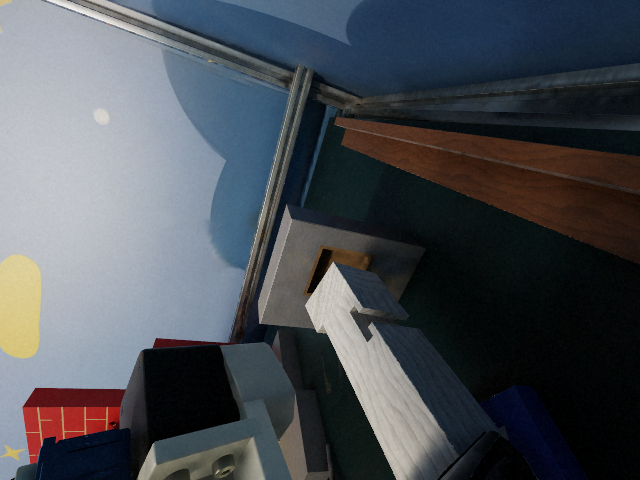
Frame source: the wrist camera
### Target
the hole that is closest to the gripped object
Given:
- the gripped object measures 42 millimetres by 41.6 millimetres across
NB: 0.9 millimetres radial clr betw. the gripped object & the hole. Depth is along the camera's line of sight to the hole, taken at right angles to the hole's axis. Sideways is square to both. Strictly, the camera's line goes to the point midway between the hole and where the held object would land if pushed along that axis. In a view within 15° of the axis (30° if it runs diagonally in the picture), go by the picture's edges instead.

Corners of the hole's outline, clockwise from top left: x=323, y=248, x=371, y=257, x=353, y=298, x=306, y=292
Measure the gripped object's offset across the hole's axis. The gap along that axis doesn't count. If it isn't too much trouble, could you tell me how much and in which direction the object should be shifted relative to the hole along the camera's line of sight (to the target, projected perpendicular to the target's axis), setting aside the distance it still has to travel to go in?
7.4 mm away from the camera
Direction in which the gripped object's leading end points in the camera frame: [-0.35, -0.54, 0.77]
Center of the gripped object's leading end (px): x=340, y=289
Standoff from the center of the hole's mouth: 25.1 mm
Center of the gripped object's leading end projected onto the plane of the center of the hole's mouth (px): x=332, y=270
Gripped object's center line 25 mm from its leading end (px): x=355, y=313
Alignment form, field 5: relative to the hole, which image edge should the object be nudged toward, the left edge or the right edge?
Right edge
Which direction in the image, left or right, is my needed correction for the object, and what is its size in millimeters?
Right, 3.3 mm
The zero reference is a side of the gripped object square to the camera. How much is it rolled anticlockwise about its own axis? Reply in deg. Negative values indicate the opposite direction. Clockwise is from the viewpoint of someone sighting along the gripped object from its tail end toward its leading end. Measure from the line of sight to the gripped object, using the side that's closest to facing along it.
+34
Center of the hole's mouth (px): x=339, y=275
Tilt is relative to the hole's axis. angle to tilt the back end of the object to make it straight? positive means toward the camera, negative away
+9°
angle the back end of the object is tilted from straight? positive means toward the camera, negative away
-9°
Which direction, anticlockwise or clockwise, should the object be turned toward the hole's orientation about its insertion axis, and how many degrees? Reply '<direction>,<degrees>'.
anticlockwise,11
